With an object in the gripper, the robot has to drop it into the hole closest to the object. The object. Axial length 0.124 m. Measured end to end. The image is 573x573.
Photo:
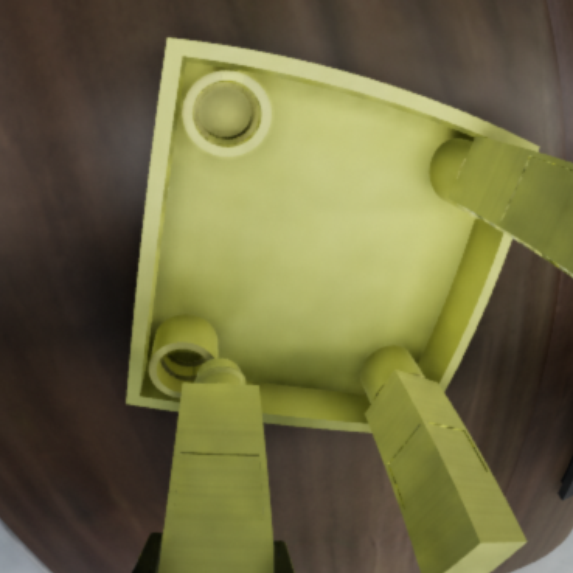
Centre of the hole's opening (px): (183, 371)
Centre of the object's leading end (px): (219, 375)
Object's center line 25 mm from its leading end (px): (218, 412)
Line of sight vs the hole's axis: 36 degrees
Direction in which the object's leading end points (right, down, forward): [0.08, -0.47, 0.88]
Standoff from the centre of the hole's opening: 0.7 mm
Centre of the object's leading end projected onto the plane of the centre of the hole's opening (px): (219, 374)
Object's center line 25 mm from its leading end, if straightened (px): (219, 412)

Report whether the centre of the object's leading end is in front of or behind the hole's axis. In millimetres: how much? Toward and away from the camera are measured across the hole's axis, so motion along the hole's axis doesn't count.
1.1 mm behind

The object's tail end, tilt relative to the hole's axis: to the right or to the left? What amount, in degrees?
1 degree left
